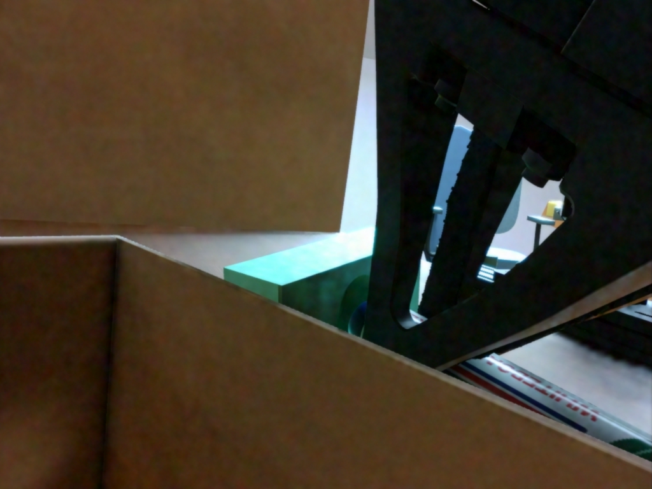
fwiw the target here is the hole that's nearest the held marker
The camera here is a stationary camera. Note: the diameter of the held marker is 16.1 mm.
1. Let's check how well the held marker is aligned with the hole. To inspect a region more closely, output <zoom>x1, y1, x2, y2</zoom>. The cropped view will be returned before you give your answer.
<zoom>310, 210, 560, 460</zoom>
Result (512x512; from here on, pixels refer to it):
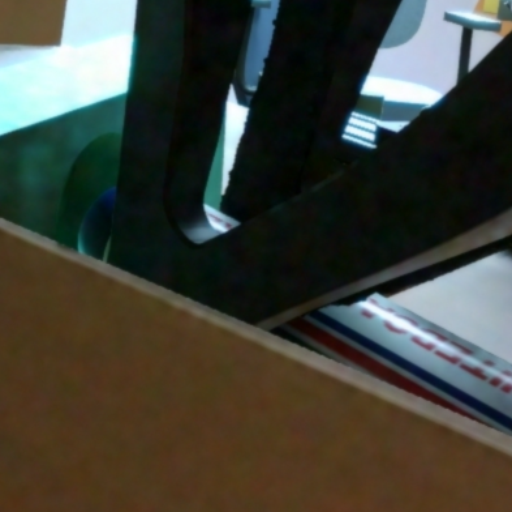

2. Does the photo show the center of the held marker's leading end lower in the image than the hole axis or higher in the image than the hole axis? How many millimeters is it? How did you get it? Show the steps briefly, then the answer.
Leading end at (108, 224), hole at (101, 203)
Gap along the axis ≈ 1.5 mm
Pushed straight in, it lands at (99, 222)
Its miss has a component of 18.5 px toward the bottom of the picture
Scale that way ≈ 7.73 px/mm
Offset = 18.5 / 7.73 = 2.4 mm
So: Lower, 2.4 mm

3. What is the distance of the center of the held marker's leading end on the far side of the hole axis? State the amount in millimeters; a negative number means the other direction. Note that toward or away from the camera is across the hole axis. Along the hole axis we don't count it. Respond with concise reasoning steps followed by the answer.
Leading end at (108, 224), hole at (101, 203)
Gap along the axis ≈ 1.5 mm
Pushed straight in, it lands at (99, 222)
Its miss has a component of 3.2 px to the far side
Scale that way ≈ 4.26 px/mm
Offset = 3.2 / 4.26 = 0.8 mm
So: 0.8

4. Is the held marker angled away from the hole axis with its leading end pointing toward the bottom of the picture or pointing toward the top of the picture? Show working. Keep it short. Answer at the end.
Leading end at (108, 224)
30 mm back along its center line: (289, 331)
If it were straight, that would be at (324, 294)
The difference has a component of 44.6 px toward the bottom of the picture
At about 9.2 px/mm, that's 44.6 / 9.2 = 4.8 mm
Its tail end leans asin(4.8 / 30) = 9° that way, so its leading end points toward the top of the picture
So: Up

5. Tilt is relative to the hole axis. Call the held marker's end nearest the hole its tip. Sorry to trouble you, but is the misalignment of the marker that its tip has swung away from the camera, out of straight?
Yes

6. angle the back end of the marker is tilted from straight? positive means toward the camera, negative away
+9°
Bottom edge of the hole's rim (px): (80, 273)
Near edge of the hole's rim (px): (61, 190)
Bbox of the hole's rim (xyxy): [55, 132, 143, 274]
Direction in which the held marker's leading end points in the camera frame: [-0.60, -0.27, 0.75]
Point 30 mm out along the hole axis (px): (315, 269)
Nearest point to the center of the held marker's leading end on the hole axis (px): (110, 206)
